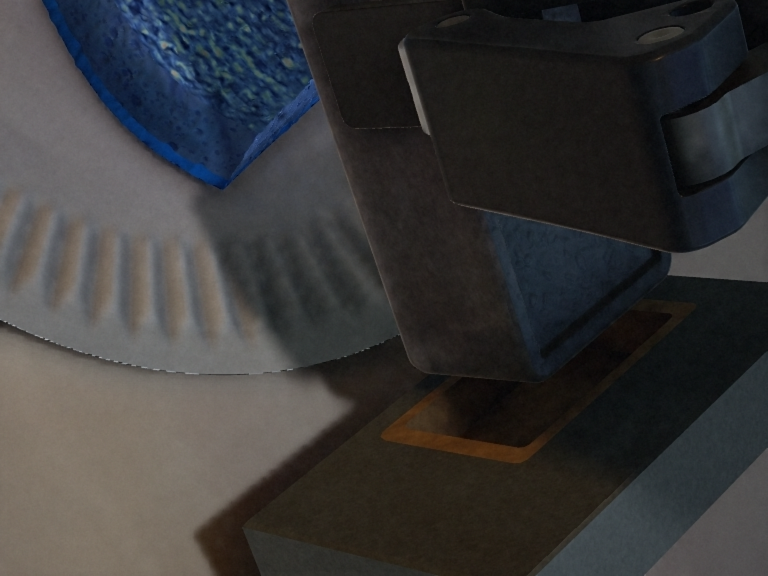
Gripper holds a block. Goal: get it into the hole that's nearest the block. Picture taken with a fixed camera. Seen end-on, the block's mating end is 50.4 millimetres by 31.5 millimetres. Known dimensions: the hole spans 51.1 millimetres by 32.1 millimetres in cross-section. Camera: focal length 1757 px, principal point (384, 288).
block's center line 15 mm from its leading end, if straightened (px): (528, 258)
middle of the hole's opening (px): (540, 370)
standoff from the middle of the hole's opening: 7.9 mm
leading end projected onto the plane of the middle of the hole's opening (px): (558, 360)
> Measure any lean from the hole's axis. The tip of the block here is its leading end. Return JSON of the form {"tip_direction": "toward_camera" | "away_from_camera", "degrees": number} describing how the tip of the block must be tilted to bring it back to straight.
{"tip_direction": "away_from_camera", "degrees": 2}
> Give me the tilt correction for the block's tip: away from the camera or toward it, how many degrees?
Away from the camera, 2°
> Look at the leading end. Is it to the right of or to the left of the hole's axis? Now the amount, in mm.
4.1 mm right
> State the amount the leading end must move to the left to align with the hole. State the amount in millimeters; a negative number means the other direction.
+4.1
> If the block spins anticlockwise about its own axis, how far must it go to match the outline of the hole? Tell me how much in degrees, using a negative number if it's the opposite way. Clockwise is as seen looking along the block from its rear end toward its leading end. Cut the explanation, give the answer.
-1
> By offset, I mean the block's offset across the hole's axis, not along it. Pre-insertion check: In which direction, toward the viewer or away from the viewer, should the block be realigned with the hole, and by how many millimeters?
Toward the viewer, 1.9 mm
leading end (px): (548, 325)
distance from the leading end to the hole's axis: 4.6 mm
